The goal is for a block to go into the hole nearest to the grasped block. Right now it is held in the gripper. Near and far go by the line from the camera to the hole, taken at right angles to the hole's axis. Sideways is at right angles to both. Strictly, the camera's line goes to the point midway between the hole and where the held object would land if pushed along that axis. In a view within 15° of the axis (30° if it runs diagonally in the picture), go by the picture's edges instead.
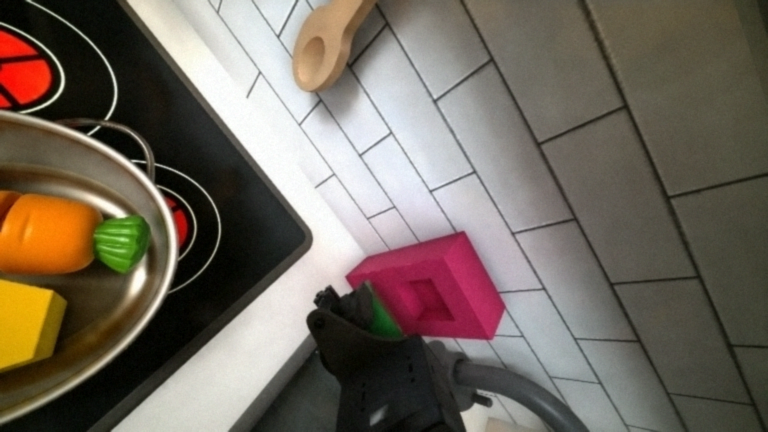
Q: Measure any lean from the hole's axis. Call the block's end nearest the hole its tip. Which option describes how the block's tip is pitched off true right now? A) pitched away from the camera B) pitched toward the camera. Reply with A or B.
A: B

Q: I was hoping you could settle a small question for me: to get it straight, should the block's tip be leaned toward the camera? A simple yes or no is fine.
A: No

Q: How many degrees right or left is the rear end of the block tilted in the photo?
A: 14° left.

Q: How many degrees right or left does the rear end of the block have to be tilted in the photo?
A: 14° right.

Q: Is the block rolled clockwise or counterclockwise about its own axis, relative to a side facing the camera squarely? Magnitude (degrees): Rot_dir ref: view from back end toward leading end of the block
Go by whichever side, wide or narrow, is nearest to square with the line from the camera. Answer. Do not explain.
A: clockwise, 25 deg

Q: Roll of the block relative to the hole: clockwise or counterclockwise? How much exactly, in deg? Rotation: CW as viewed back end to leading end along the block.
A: 0 deg
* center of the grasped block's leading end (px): (385, 306)
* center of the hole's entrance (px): (422, 301)
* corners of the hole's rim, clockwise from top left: (393, 283), (430, 278), (456, 321), (415, 320)
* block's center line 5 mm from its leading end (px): (379, 311)
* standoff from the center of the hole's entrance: 22.8 mm
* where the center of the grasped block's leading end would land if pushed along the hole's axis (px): (401, 287)
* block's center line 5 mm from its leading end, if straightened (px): (381, 311)
